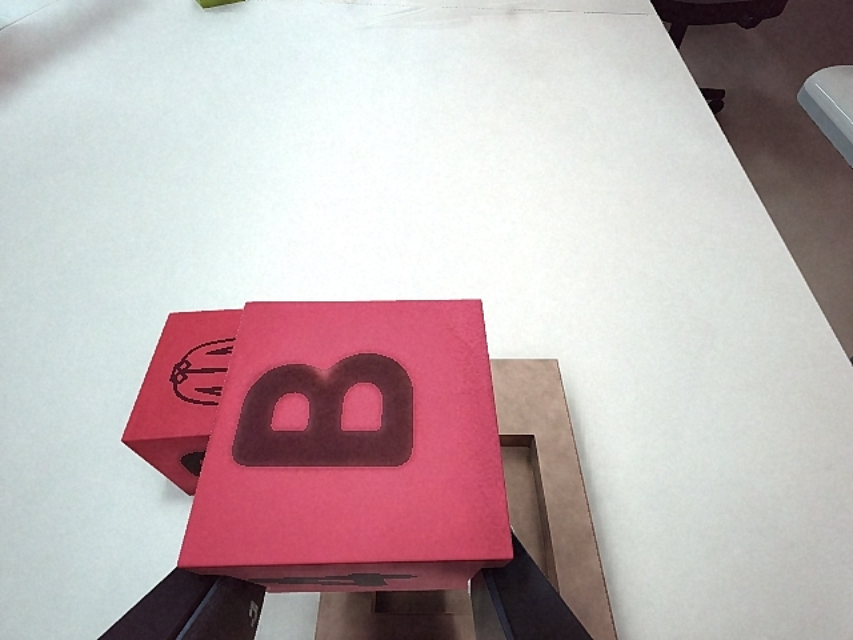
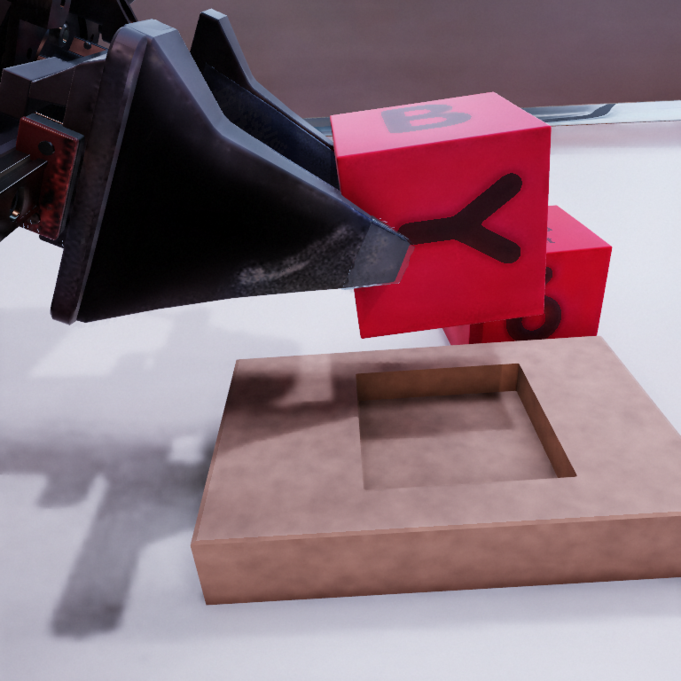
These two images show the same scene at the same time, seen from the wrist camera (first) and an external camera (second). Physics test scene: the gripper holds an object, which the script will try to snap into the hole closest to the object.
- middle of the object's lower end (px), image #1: [378, 484]
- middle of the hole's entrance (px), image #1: [462, 513]
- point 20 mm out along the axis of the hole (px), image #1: [465, 493]
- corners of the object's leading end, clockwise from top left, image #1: [297, 400], [464, 398], [479, 589], [267, 594]
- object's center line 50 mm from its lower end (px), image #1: [356, 407]
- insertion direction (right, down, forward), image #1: [0.01, 0.63, 0.78]
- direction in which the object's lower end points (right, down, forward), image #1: [-0.01, 0.58, 0.82]
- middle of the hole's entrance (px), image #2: [451, 418]
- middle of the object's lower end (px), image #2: [435, 287]
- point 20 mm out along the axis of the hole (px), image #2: [453, 361]
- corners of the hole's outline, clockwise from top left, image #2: [355, 373], [519, 363], [577, 477], [363, 490]
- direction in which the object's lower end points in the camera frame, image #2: [0.13, 0.85, 0.51]
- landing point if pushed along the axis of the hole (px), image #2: [434, 373]
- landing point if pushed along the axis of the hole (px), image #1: [386, 517]

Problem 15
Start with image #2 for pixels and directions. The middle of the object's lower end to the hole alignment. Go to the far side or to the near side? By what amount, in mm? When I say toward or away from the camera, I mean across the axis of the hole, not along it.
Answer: near side, 24 mm

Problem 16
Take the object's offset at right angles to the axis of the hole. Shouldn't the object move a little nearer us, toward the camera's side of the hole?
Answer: Yes

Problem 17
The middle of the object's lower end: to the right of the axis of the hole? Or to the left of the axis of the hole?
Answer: left

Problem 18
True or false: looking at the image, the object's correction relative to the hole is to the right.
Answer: True

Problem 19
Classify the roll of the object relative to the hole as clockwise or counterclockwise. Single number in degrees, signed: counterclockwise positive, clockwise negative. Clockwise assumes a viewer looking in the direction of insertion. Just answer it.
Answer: 1

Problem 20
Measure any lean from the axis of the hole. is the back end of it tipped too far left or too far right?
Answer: left

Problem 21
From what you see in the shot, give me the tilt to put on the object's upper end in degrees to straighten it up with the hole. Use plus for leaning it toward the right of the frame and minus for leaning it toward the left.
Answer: 3°

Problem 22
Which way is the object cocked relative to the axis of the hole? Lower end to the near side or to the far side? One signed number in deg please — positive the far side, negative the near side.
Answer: 1

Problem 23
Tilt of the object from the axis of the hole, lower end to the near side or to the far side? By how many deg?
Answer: far side, 1°

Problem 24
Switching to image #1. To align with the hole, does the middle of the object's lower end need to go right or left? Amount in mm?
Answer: right, 25 mm

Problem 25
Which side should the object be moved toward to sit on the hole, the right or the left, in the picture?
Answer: right
